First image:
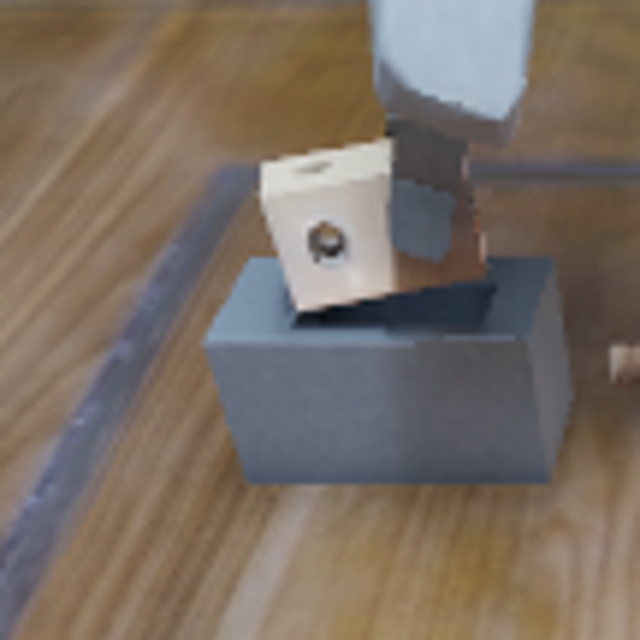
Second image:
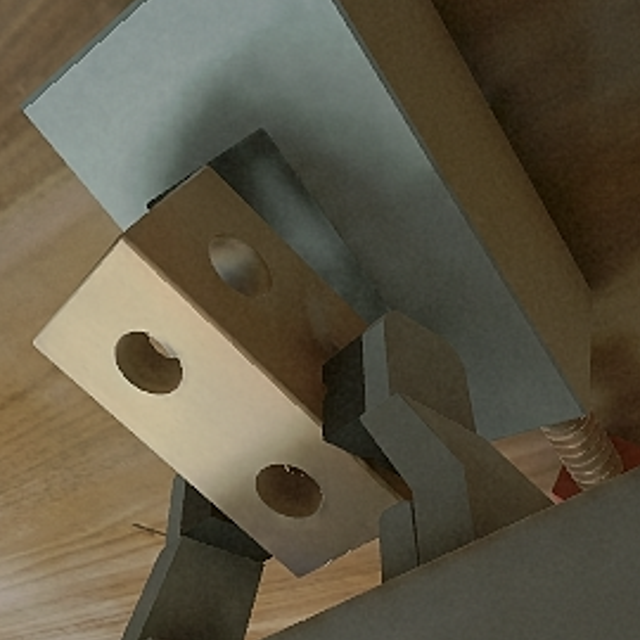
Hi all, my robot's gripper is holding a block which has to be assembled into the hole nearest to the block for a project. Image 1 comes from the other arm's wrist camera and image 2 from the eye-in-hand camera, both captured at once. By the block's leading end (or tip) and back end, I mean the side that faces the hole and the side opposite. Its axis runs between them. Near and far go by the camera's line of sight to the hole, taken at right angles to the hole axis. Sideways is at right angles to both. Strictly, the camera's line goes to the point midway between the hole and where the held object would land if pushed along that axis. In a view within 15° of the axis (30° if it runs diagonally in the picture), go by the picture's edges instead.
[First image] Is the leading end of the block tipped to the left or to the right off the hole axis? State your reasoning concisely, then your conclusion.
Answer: Leading end at [391, 278]
30 mm back along its center line: [359, 160]
If it were straight, that would be at [367, 161]
The difference has a component of 6.9 px to the left
At about 3.35 px/mm, that's 6.9 / 3.35 = 2.1 mm
Its back end leans asin(2.1 / 30) = 4° that way, so its leading end points to the right
Final answer: right
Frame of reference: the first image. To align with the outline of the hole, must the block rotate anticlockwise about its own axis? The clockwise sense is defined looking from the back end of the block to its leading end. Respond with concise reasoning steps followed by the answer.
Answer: Across its leading end, its midline runs from [297, 296] to [486, 259]
Matched to the hole, that would run from [300, 287] to [484, 268]
So it's rolled about 13° anticlockwise
Final answer: no
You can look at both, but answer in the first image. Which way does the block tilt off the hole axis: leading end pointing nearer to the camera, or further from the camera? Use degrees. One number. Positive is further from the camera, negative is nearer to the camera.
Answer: -4
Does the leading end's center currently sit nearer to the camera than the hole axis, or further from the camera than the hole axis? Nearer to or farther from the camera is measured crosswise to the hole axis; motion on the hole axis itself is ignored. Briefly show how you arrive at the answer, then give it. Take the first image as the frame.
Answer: The first image: leading end at [391, 278], hole at [395, 305]
The second image: leading end at [282, 332], hole at [299, 300]
Let g be the gap along the axis, d the offset away from the first image's camera, and s the offset to the right in the first image
s ≈ 0.6 mm
In the first image it looks 6.9 mm out along the axis: 0.94 g + 0.35 d = 6.9
In the second image it looks 6.9 mm out along the axis: 0.62 g - 0.76 d + 0.19 s = 6.9
Solving: g = 8.2 mm, d = -2.3 mm
Final answer: nearer
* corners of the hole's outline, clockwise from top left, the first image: [312, 285], [497, 284], [482, 326], [291, 327]
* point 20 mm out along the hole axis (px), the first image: [379, 230]
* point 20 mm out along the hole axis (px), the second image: [266, 363]
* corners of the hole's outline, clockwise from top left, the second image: [144, 204], [262, 126], [447, 391], [327, 431]
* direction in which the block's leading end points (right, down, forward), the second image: [0.31, -0.56, 0.77]
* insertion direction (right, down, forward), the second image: [0.29, -0.63, 0.72]
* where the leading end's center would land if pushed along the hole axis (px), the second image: [295, 308]
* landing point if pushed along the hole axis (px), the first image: [398, 307]
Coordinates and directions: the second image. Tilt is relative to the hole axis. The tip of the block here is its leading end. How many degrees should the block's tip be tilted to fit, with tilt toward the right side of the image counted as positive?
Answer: -3°
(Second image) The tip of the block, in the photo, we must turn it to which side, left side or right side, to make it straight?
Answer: left
